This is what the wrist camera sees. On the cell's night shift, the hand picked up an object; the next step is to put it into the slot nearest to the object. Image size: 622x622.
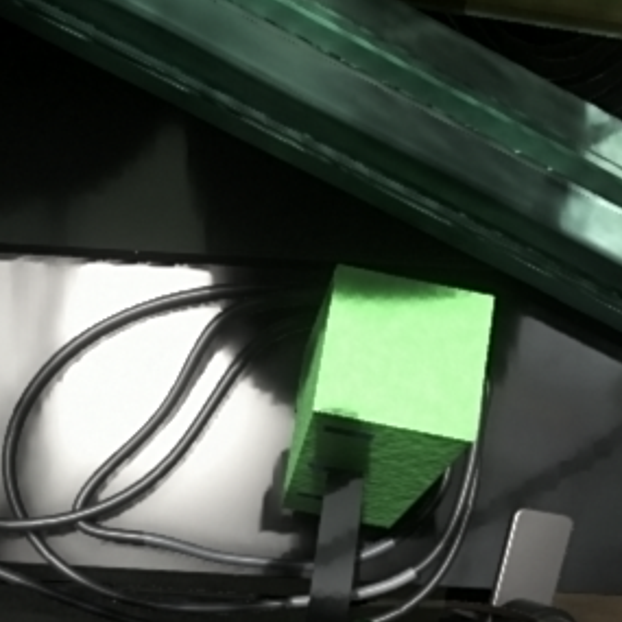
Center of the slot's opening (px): x=330, y=469
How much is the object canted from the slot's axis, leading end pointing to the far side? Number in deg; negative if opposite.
8
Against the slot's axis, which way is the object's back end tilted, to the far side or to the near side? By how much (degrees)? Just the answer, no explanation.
Near side, 8°
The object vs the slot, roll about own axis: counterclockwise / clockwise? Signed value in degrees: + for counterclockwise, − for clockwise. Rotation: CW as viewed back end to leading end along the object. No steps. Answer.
9
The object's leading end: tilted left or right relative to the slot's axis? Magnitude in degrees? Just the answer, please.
Left, 1°
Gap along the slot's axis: 0.4 mm
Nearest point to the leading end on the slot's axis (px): x=330, y=470
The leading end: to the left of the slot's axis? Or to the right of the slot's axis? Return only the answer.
Right
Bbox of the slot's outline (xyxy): [309, 463, 351, 475]
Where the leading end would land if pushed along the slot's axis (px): x=346, y=468
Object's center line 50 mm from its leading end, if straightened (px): x=323, y=614
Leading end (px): x=346, y=470
